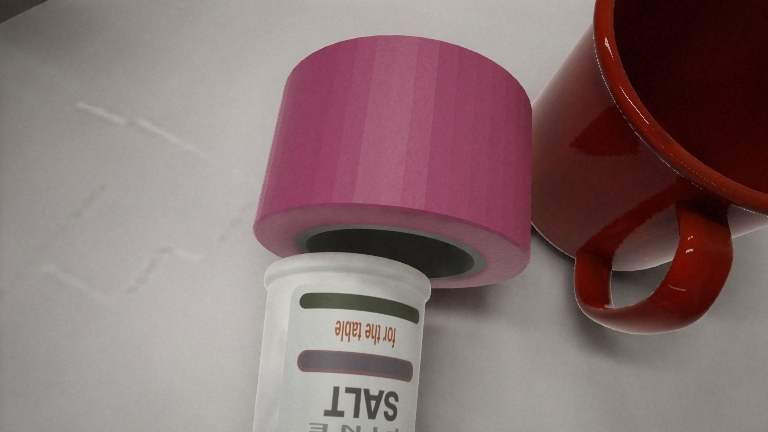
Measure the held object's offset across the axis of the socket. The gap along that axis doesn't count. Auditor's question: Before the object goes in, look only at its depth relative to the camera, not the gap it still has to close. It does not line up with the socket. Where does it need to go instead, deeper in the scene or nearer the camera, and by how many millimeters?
Nearer the camera, 4 mm
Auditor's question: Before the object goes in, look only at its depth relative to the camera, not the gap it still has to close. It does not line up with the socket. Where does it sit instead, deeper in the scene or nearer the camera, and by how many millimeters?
Deeper in the scene, 4 mm
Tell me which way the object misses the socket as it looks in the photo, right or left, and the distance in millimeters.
Left, 10 millimeters
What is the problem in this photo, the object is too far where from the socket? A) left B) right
A
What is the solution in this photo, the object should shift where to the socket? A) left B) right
B
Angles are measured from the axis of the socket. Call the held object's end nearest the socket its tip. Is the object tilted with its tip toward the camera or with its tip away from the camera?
It's tilted 5° with its tip away from the camera.
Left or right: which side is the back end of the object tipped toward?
Right
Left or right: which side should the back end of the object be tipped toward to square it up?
Left
